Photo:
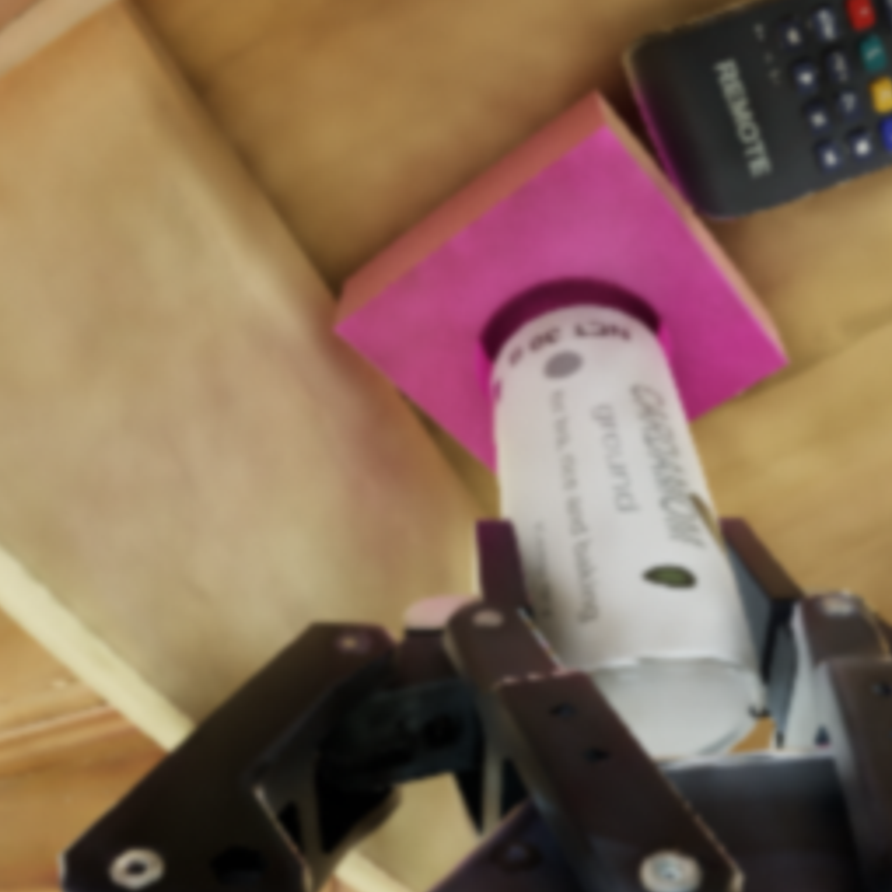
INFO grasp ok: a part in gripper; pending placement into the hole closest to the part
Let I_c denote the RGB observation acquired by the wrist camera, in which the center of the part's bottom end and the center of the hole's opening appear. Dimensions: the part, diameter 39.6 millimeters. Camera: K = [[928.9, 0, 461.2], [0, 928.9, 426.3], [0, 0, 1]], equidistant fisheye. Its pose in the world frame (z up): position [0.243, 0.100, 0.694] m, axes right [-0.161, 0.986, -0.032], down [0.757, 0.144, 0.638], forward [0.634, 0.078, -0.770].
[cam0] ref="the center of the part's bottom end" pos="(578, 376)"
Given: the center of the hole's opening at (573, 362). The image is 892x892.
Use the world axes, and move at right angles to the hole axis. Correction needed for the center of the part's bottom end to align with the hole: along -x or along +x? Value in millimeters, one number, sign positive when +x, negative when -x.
-1.7
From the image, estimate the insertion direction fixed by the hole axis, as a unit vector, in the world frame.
[0.00, 0.00, -1.00]
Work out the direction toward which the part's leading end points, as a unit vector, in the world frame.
[-0.01, -0.06, -1.00]
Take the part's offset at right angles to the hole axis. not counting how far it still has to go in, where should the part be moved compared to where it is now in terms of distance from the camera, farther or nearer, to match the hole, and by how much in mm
nearer, 2.1 mm
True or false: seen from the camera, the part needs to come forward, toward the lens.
True
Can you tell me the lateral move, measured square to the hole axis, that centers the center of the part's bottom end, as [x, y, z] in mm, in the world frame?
[-1.7, -1.5, 0.0]
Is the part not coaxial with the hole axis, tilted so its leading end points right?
No
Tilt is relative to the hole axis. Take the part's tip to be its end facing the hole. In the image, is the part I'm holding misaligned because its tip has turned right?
No
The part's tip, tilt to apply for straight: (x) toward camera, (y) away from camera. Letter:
y
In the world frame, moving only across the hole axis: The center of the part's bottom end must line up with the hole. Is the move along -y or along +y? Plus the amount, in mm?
-y, 1.5 mm
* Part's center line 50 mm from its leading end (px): (611, 543)
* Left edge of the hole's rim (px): (475, 373)
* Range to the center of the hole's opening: 21.0 cm
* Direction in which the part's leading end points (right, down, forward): [-0.03, -0.65, 0.76]
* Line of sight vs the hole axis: 36°
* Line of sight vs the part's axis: 39°
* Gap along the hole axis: 2.9 mm
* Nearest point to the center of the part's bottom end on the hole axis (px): (574, 369)
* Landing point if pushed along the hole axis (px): (578, 369)
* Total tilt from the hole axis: 4°
